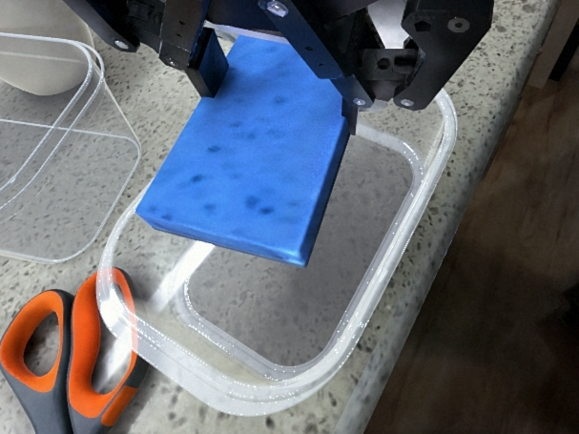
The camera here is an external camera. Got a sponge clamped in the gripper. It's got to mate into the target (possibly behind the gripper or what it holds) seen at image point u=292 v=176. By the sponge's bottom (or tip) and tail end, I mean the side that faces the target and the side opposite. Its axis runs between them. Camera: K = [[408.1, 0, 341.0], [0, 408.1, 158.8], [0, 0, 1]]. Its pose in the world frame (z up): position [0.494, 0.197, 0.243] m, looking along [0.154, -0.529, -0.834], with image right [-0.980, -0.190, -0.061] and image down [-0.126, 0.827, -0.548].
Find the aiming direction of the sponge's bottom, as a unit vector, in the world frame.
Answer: [0.00, -0.01, -1.00]

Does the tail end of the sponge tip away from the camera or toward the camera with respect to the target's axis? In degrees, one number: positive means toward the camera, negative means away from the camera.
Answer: 1

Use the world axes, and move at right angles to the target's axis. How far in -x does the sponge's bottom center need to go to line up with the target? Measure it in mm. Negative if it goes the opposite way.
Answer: 10

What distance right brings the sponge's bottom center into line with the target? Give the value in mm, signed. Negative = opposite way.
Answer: 4

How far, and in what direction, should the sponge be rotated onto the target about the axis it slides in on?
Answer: 14 degrees clockwise

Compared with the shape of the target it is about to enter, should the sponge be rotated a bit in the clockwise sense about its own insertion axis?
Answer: Yes

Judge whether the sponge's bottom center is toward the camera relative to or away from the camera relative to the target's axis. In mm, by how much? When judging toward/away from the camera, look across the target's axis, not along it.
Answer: away, 13 mm

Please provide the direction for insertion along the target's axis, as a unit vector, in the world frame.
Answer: [0.00, 0.00, -1.00]
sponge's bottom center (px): (272, 146)
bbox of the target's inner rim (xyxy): [114, 51, 445, 382]
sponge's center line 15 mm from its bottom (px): (266, 127)
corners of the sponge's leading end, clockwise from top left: (248, 58), (369, 77), (306, 270), (153, 230)
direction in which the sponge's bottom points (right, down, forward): [0.06, 0.54, 0.84]

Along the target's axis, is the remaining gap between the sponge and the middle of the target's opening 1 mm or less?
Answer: no
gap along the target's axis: 12 mm
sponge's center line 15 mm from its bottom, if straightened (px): (266, 127)
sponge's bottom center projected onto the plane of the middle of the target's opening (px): (277, 159)
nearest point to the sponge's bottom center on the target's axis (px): (288, 163)
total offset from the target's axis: 14 mm
